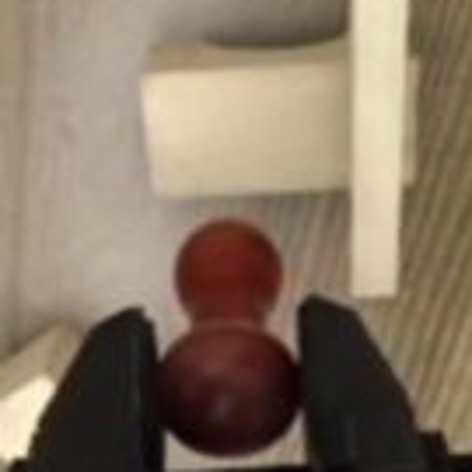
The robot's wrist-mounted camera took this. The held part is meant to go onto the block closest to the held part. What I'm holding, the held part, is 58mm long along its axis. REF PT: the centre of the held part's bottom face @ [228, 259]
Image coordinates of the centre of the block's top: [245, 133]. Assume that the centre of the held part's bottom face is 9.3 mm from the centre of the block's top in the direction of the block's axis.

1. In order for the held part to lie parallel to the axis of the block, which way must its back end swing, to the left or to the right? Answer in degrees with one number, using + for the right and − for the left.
-1

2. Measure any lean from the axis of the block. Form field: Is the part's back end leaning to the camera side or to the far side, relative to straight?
The back end leans 4° to the far side.

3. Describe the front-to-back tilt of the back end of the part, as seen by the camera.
Leaning away from the camera

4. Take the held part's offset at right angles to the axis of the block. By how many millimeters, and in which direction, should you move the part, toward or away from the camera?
27 mm toward the camera

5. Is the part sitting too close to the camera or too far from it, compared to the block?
Too far
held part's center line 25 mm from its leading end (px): [228, 321]
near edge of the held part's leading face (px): [229, 215]
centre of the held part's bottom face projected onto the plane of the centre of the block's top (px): [229, 242]
